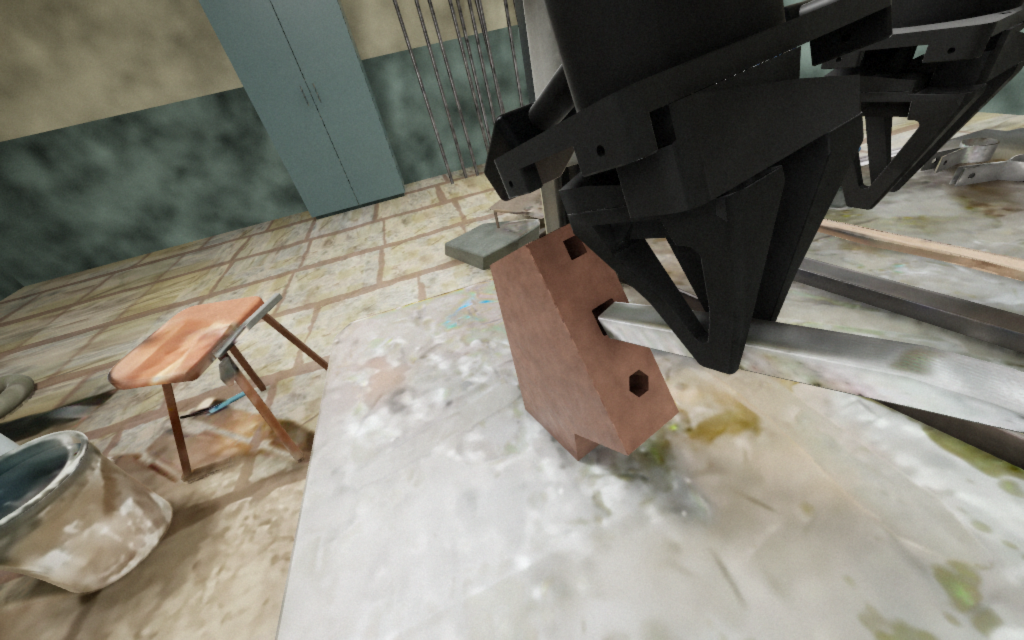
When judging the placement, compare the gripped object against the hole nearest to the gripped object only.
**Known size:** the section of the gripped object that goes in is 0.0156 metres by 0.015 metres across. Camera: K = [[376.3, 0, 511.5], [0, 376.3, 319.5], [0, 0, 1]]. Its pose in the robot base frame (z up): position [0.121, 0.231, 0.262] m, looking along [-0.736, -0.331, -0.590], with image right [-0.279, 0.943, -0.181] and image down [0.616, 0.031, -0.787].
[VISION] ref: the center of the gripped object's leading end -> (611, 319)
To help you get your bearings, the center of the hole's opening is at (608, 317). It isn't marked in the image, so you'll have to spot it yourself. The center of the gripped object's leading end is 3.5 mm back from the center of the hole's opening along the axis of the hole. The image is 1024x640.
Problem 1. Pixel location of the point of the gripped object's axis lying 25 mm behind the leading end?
(644, 325)

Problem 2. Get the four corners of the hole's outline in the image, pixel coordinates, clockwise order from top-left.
(591, 310), (612, 297), (623, 323), (603, 336)

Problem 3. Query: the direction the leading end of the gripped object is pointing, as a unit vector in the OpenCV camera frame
[-0.42, -0.12, 0.90]

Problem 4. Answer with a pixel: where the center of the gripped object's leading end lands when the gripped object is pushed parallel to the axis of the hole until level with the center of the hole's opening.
(607, 320)

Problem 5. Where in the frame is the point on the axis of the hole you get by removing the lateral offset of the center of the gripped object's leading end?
(611, 316)

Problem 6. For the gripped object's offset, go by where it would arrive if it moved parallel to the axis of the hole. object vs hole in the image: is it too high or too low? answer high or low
low

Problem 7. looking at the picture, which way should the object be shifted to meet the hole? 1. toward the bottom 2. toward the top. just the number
2

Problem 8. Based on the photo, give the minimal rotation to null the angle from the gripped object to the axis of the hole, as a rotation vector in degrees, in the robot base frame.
[7, -7, 2]

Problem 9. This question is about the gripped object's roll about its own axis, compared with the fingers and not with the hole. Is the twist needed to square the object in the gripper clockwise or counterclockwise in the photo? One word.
clockwise

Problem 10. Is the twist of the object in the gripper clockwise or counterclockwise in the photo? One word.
counterclockwise

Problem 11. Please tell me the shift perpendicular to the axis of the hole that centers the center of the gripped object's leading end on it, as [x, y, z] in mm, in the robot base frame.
[-1.4, 0.3, 1.1]

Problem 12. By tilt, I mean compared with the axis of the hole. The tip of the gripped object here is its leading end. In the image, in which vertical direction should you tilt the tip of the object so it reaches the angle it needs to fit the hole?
Down

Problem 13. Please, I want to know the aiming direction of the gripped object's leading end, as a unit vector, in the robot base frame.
[-0.62, -0.70, -0.36]

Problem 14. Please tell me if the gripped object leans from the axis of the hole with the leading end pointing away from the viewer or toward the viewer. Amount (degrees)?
2° toward

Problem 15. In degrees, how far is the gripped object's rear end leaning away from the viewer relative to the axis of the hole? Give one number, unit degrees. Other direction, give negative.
2

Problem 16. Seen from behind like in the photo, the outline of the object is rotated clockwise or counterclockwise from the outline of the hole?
counterclockwise

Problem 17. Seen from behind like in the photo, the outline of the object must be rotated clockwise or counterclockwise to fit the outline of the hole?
clockwise
